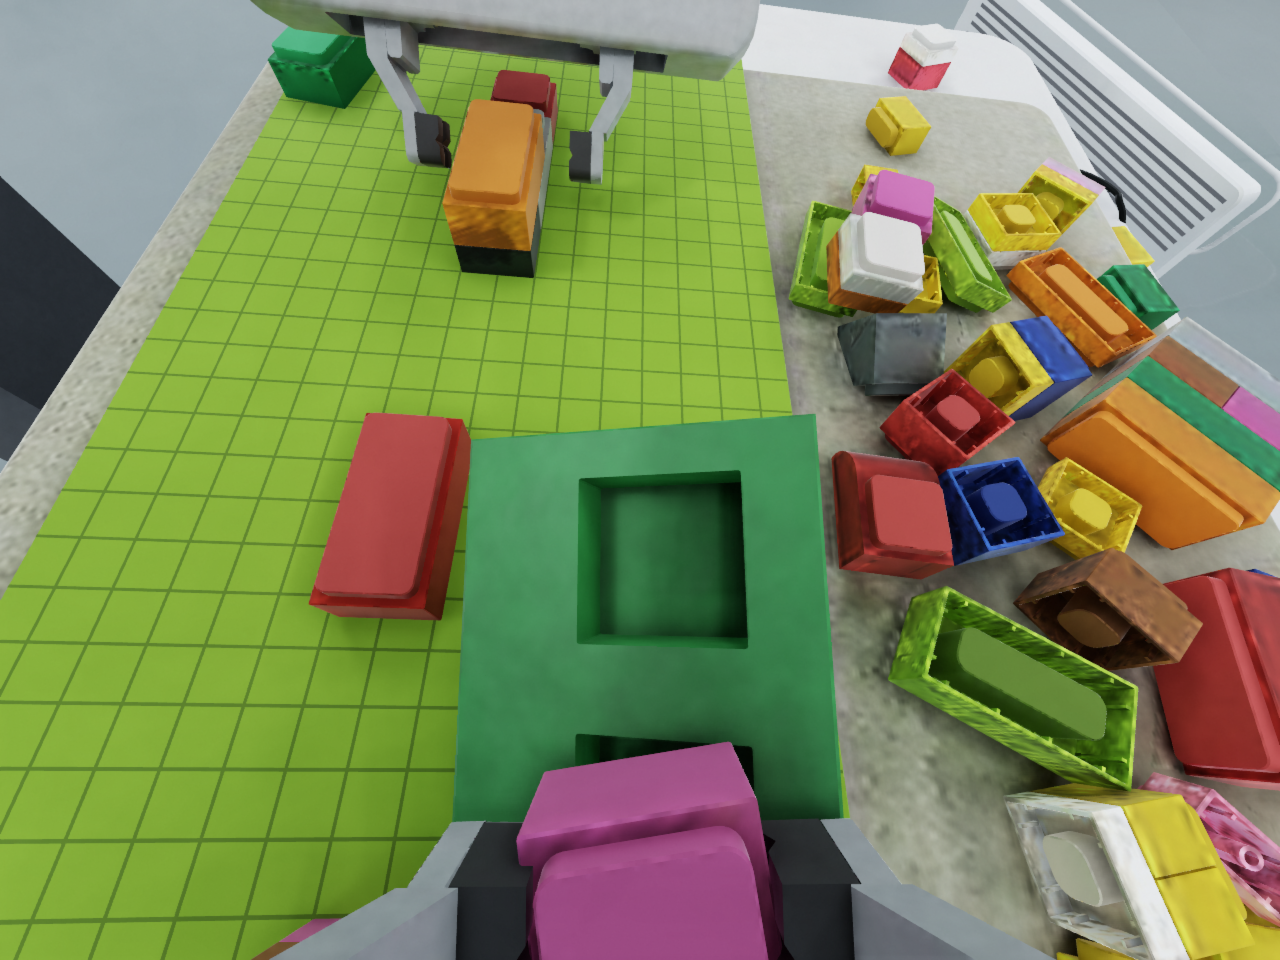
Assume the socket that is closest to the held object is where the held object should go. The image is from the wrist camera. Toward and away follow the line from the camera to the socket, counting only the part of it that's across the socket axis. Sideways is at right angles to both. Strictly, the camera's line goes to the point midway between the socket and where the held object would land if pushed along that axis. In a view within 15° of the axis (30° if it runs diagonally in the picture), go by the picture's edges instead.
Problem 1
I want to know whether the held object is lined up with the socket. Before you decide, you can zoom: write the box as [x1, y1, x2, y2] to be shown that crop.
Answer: [490, 590, 860, 960]
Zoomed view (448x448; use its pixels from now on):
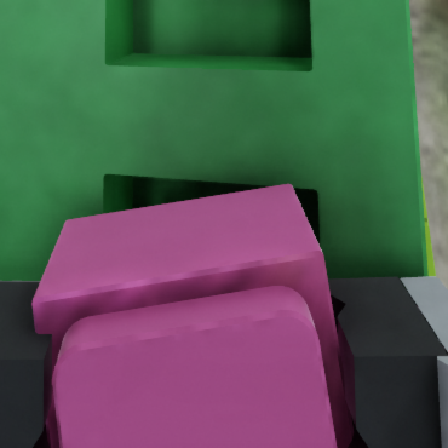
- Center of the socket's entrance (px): (207, 301)
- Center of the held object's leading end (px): (196, 323)
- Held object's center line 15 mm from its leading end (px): (199, 408)
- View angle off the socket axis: 28°
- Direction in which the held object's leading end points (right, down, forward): [0.00, 0.12, 0.99]
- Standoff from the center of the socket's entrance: 6 mm
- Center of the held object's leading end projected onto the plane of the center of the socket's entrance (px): (205, 300)
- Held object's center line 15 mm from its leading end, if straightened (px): (167, 399)
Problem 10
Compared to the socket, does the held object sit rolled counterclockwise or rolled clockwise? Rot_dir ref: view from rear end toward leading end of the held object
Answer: Counterclockwise
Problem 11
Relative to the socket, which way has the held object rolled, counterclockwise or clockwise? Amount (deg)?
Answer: Counterclockwise, 8°
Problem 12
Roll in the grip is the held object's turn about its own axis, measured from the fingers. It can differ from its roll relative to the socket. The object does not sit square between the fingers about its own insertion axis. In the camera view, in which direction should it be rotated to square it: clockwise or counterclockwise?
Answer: Clockwise
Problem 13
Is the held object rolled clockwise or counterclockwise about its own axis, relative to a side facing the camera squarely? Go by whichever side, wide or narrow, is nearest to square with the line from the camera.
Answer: Counterclockwise
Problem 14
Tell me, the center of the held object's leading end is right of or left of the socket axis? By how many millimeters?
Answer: 0 mm
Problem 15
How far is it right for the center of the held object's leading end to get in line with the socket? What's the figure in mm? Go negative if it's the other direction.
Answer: 0
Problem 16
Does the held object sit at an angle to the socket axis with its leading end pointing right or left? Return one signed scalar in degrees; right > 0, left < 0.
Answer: -14
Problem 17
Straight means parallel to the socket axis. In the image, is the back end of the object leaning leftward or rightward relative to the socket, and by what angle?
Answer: Rightward, 14°
